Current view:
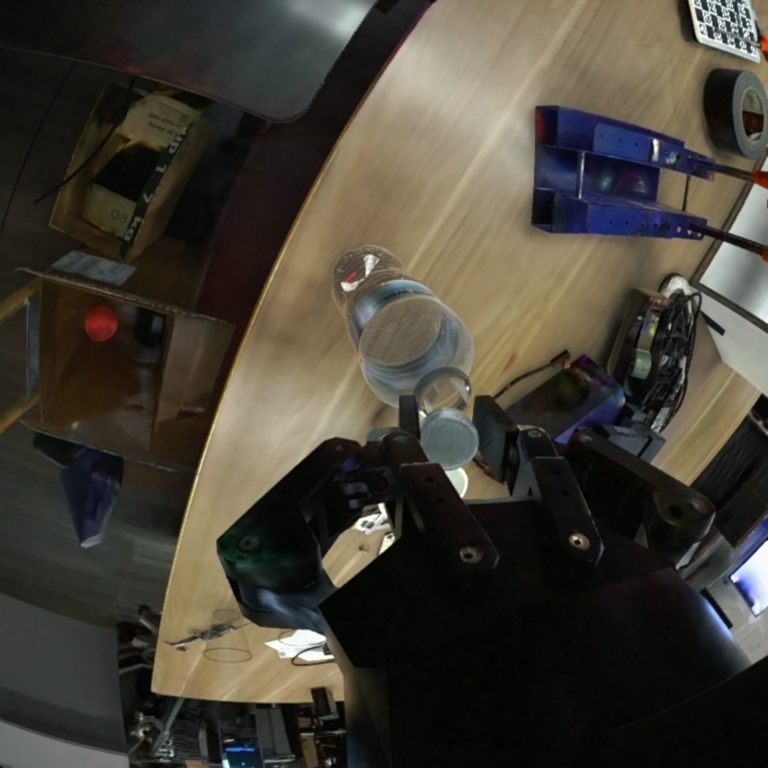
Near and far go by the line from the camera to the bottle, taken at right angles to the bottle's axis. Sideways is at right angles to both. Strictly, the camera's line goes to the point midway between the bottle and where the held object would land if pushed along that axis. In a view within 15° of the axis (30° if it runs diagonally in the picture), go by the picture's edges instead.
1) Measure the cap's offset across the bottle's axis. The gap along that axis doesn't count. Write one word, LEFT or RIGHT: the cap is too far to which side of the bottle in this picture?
LEFT
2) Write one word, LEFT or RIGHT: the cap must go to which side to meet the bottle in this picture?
RIGHT
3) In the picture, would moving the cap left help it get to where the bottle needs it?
No
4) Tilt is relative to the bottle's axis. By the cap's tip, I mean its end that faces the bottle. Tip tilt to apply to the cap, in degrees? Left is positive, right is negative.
+2°
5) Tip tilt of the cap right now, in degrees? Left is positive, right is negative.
-2°
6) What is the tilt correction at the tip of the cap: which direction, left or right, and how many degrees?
Left, 2°
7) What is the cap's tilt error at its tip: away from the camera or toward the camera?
The tip is off by 18° away from the camera.
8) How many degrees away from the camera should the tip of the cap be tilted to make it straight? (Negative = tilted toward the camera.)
-18°
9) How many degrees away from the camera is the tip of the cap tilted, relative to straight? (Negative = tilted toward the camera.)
18°
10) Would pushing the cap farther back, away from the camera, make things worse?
Yes
